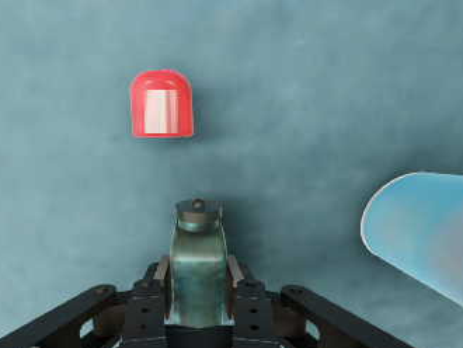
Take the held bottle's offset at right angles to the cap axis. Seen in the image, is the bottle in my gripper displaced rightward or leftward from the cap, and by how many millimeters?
Rightward, 16.1 mm
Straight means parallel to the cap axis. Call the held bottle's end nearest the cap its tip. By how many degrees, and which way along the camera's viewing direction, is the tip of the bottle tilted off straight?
3° toward the camera
